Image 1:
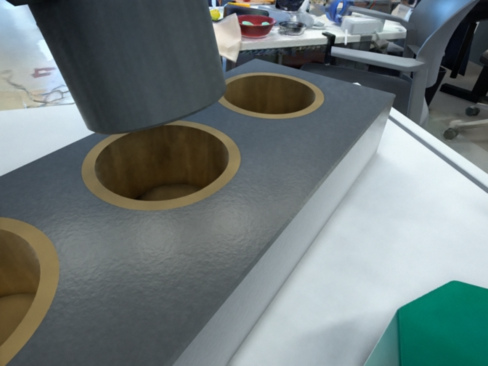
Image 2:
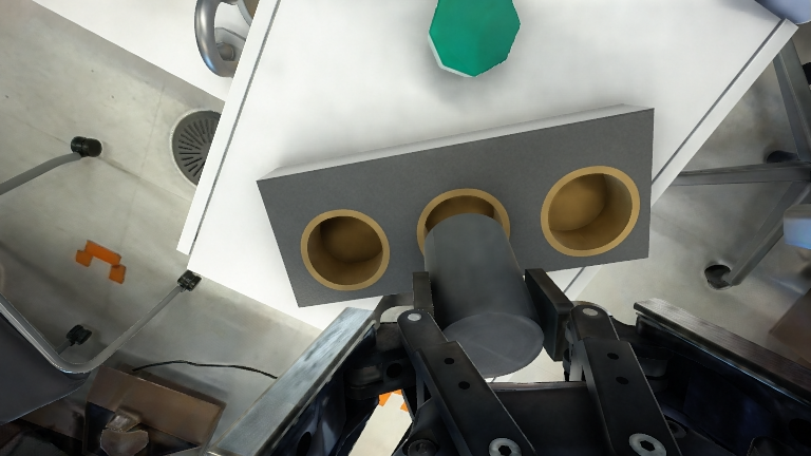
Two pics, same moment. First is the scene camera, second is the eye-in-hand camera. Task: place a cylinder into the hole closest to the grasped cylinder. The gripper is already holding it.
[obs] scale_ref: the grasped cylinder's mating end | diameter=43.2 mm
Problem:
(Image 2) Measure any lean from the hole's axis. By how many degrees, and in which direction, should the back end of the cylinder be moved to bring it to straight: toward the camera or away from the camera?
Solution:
16°, toward the camera
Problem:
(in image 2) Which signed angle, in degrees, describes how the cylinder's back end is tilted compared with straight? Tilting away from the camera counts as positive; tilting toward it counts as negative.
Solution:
+16°
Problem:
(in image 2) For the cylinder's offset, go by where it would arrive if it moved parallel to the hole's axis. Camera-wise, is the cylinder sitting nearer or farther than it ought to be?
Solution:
nearer
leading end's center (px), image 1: [159, 106]
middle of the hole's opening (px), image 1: [163, 157]
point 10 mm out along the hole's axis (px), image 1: [159, 131]
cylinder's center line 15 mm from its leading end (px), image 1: [141, 55]
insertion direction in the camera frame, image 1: [-0.03, 0.78, 0.62]
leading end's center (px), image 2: [465, 246]
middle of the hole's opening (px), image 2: [463, 233]
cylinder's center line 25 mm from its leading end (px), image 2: [472, 280]
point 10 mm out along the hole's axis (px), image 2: [465, 240]
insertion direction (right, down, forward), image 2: [0.04, -0.36, 0.93]
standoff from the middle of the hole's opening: 18.3 mm
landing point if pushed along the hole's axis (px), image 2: [461, 232]
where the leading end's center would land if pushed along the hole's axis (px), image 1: [166, 156]
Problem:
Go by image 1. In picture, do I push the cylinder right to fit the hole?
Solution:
No
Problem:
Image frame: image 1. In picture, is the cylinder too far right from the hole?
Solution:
Yes
